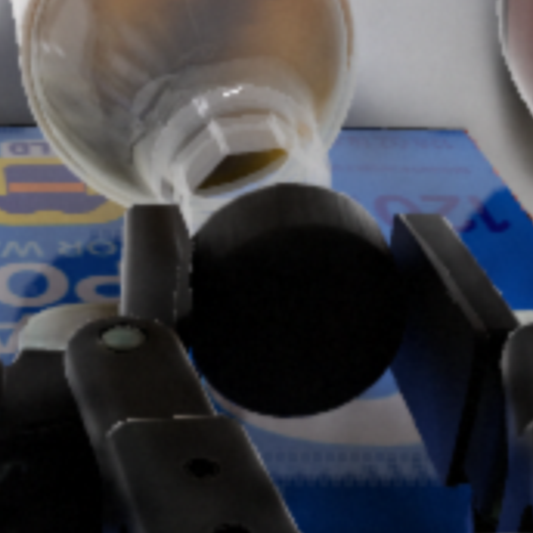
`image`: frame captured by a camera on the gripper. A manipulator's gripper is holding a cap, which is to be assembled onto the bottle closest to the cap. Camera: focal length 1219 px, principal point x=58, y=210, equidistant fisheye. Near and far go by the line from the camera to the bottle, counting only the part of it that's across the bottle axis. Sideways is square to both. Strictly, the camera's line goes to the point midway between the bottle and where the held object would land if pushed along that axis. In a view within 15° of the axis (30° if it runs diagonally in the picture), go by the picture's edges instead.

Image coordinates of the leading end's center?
x=285, y=281
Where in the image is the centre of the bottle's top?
x=257, y=211
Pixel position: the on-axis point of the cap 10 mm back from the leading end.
x=297, y=317
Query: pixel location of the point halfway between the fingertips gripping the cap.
x=282, y=268
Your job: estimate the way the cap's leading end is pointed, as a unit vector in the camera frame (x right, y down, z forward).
[0.01, -0.42, 0.91]
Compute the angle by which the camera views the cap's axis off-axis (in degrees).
30 deg
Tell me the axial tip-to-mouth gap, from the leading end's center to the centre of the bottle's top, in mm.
20 mm
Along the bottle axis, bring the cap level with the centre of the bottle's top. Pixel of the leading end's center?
x=258, y=213
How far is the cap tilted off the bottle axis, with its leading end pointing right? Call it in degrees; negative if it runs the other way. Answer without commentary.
2
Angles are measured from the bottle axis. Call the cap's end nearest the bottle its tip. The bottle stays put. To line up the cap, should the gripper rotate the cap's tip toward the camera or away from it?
Rotate the tip 5° toward the camera.
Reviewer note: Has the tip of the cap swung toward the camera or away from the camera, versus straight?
The tip has swung 5° away from the camera.
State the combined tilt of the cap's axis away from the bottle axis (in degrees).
5 deg
